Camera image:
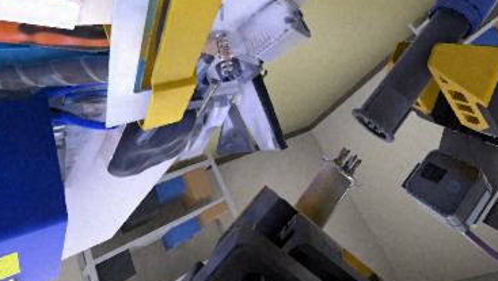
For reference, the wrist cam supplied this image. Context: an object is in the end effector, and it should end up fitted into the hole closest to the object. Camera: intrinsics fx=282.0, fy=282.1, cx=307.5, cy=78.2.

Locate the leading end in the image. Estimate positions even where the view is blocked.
[352, 153]
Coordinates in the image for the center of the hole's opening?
[371, 127]
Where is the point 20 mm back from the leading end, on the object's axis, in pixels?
[334, 180]
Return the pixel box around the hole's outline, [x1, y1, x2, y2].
[357, 115, 386, 138]
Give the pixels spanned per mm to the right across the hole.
1.7
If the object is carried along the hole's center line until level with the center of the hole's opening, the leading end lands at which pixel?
[370, 131]
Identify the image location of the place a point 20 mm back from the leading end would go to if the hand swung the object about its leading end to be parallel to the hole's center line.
[333, 179]
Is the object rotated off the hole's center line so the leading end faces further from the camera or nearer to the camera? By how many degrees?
3 degrees further
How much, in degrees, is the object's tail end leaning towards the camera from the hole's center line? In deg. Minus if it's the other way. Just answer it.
3
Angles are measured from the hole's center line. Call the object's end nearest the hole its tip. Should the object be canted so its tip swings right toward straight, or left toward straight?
Right
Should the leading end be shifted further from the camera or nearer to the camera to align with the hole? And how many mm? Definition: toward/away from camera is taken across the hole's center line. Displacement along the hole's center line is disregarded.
Can't tell exactly from this view: somewhere between 23.0 mm nearer and 6.0 mm nearer. I'd look again from closer, or from another side.
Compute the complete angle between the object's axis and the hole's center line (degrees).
4
